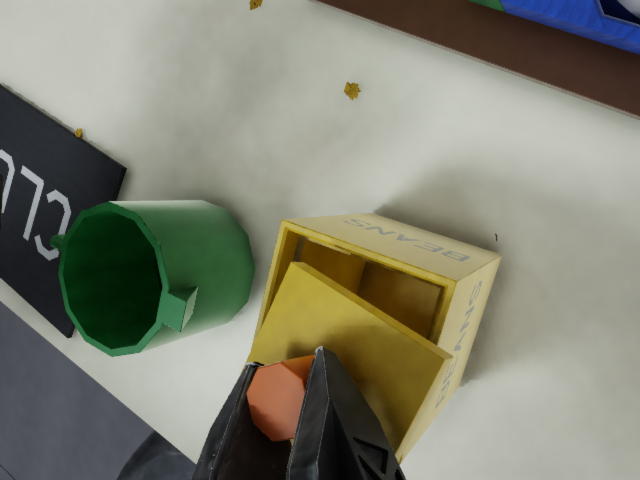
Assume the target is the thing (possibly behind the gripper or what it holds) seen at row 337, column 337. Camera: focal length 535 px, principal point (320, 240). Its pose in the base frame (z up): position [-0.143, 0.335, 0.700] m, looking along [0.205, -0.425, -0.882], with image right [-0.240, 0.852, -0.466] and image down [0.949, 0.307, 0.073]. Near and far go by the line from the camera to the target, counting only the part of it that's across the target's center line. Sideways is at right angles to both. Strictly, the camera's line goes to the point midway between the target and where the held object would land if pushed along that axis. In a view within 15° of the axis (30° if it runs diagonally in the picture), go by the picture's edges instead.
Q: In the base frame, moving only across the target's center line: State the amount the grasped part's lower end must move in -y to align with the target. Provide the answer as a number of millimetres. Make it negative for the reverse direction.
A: +6.9
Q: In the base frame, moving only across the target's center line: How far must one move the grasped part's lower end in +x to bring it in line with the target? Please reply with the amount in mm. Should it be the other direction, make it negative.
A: -7.4
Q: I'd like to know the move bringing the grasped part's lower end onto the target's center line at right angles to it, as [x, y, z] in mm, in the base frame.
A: [-7.4, -6.9, 0.0]
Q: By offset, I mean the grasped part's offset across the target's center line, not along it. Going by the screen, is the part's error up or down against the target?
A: The error is down on the screen.
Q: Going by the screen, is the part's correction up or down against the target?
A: The correction is up on the screen.
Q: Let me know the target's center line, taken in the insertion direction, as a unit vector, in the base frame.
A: [0.00, 0.00, -1.00]
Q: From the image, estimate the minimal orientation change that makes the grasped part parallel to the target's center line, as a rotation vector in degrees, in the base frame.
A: [-7, 7, 0]
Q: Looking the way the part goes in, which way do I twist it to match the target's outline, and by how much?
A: Counterclockwise, 8°
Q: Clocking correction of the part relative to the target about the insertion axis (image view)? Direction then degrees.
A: CCW 8 deg
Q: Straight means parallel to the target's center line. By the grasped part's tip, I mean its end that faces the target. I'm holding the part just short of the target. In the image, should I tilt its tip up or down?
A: Up
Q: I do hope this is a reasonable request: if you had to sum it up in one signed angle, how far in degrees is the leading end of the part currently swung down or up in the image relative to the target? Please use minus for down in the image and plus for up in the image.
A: -9°
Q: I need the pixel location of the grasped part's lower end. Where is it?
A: (337, 383)
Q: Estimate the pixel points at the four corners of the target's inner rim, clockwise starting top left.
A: (285, 228), (446, 286), (394, 455), (249, 379)
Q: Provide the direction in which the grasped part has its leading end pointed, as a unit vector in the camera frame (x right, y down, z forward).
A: [0.53, 0.08, 0.85]
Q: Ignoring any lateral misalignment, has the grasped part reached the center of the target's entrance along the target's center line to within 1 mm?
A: no
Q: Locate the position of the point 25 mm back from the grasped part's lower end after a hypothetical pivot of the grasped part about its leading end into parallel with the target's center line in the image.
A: (285, 420)
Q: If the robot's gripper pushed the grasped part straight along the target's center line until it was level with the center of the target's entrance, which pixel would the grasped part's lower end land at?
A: (353, 372)
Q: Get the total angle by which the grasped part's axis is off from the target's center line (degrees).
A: 10°
